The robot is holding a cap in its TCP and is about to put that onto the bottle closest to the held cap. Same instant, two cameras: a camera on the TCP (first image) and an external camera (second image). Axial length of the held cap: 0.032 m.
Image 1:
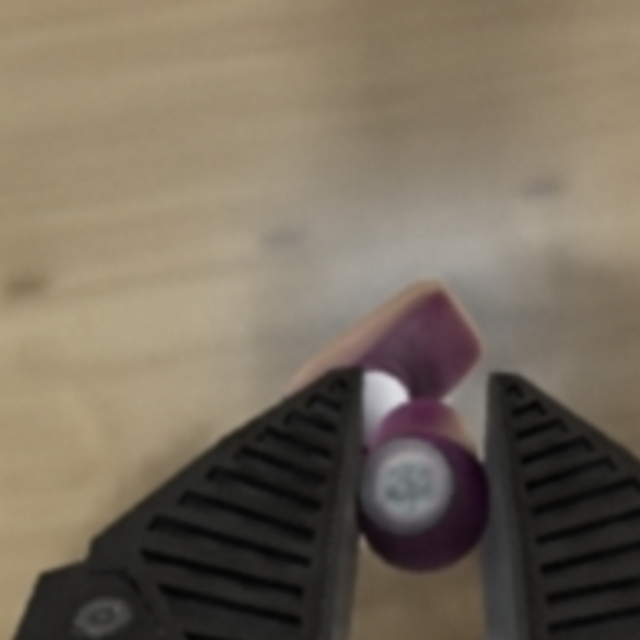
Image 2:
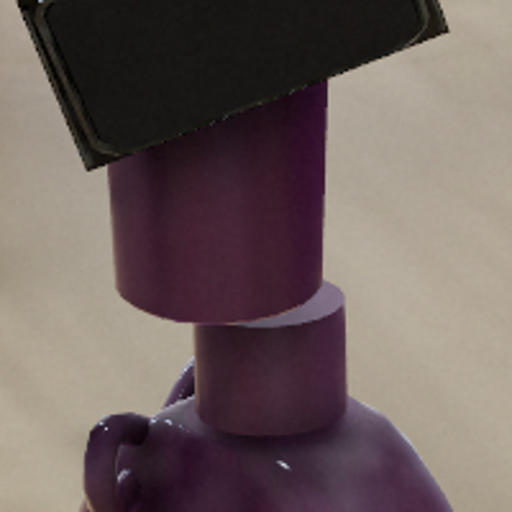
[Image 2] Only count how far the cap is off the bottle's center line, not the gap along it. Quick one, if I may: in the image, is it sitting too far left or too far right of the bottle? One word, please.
left
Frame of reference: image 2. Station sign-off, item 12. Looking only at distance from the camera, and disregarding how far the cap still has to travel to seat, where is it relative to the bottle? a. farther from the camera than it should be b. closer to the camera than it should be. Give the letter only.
b
